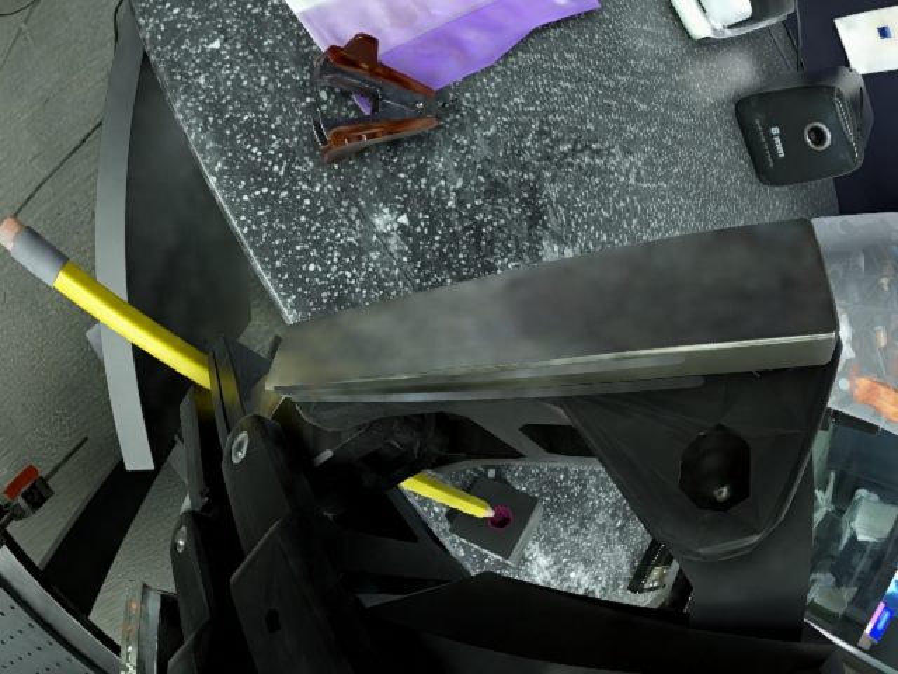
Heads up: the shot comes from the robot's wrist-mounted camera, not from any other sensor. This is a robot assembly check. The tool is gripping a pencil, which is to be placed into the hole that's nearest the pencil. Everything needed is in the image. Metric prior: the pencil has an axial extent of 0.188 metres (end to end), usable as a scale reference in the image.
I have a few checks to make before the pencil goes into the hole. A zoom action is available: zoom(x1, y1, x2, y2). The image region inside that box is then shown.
zoom(410, 440, 560, 590)
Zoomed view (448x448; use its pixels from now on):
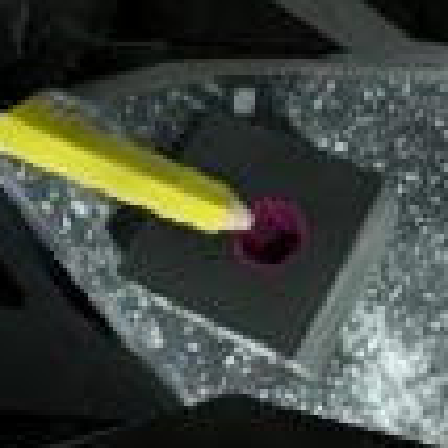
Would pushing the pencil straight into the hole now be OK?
No. Swing the pencil's back end 23 deg right and 3 deg down in the image, pivoting on its leading end. Then slide it straight in.
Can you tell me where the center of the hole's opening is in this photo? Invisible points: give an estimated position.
x=269, y=234
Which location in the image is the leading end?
x=261, y=226
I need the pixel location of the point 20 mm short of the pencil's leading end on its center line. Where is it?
x=177, y=192
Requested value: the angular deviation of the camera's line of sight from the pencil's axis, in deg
35
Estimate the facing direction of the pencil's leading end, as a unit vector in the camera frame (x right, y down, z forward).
[0.62, 0.52, 0.59]
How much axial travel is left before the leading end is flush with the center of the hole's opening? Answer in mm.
Can't tell exactly when looking along the axis: about 0 to 19 mm. A side view would help.
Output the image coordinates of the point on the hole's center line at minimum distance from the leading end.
x=264, y=227
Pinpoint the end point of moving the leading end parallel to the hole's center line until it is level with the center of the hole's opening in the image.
x=266, y=233
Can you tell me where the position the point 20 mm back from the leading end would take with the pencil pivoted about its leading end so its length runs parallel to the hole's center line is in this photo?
x=236, y=193
